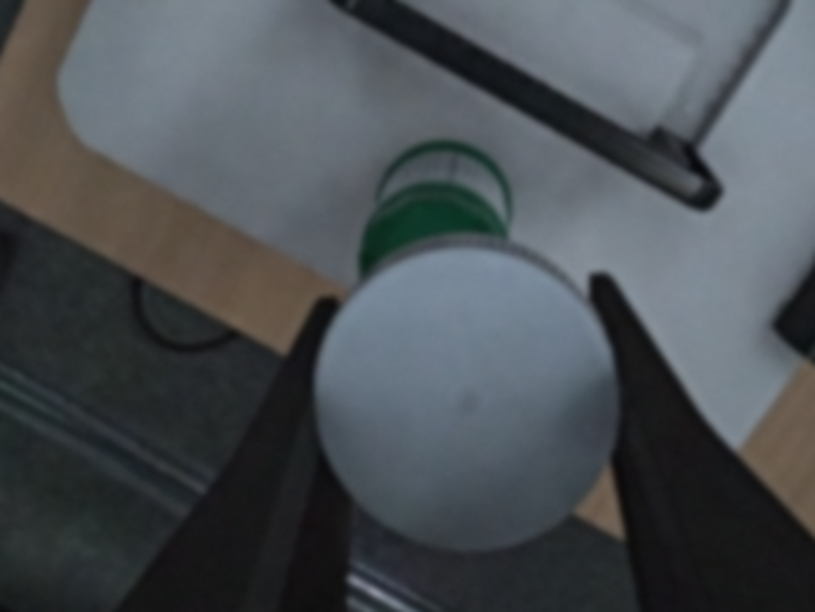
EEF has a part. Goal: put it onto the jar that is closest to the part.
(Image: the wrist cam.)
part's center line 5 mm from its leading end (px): [465, 388]
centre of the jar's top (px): [433, 272]
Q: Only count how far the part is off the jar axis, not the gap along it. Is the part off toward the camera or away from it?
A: toward
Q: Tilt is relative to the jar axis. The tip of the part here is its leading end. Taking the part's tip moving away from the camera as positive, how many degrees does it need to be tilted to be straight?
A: -10°
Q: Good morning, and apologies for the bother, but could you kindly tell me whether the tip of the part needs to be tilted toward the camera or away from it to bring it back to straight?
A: Toward
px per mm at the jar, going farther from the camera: 4.1
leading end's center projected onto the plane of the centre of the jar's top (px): [474, 223]
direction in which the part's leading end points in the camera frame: [0.08, -0.01, 1.00]
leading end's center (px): [467, 376]
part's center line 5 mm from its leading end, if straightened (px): [466, 395]
